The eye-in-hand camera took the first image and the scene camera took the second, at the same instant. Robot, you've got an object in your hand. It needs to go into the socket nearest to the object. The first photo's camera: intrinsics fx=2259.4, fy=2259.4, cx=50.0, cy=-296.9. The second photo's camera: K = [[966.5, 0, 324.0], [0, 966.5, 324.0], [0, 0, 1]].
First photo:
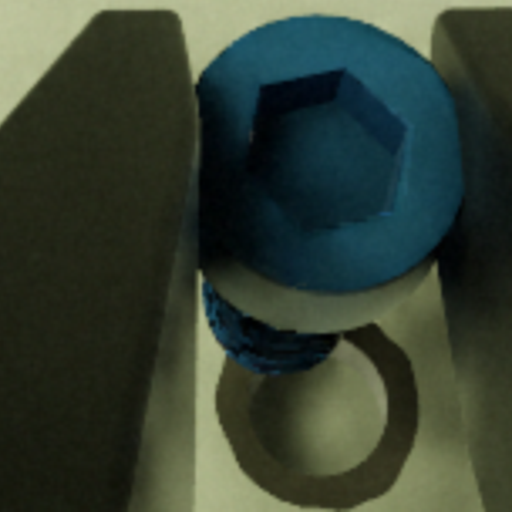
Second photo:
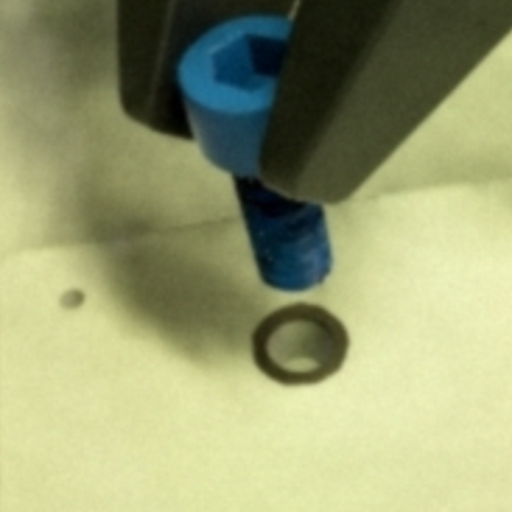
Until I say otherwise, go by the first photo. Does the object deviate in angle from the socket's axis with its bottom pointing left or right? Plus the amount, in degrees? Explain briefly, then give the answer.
Bottom at (275, 299)
20 mm back along its center line: (309, 198)
If it were straight, that would be at (275, 226)
The difference has a component of 35.0 px right
At about 21.09 px/mm, that's 35.0 / 21.09 = 1.7 mm
Its rear end leans asin(1.7 / 20) = 5° that way, so its bottom points left
So: left, 5°
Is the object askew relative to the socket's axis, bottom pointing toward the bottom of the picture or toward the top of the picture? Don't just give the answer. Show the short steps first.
Bottom at (275, 299)
20 mm back along its center line: (309, 198)
If it were straight, that would be at (275, 226)
The difference has a component of 27.0 px toward the top of the picture
At about 21.08 px/mm, that's 27.0 / 21.08 = 1.3 mm
Its rear end leans asin(1.3 / 20) = 4° that way, so its bottom points toward the bottom of the picture
So: down
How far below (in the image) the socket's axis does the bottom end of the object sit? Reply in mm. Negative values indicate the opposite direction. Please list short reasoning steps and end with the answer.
Bottom at (275, 299), socket at (317, 403)
Gap along the axis ≈ 20.6 mm
Pushed straight in, it lands at (276, 355)
Its miss has a component of 48.0 px toward the top of the picture
Scale that way ≈ 16.3 px/mm
Offset = 48.0 / 16.3 = 2.9 mm
So: -2.9
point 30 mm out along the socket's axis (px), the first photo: (326, 325)
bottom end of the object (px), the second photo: (295, 265)
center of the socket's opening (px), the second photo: (300, 343)
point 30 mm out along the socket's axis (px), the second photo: (290, 179)
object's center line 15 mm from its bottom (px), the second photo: (273, 168)
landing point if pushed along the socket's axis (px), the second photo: (301, 368)
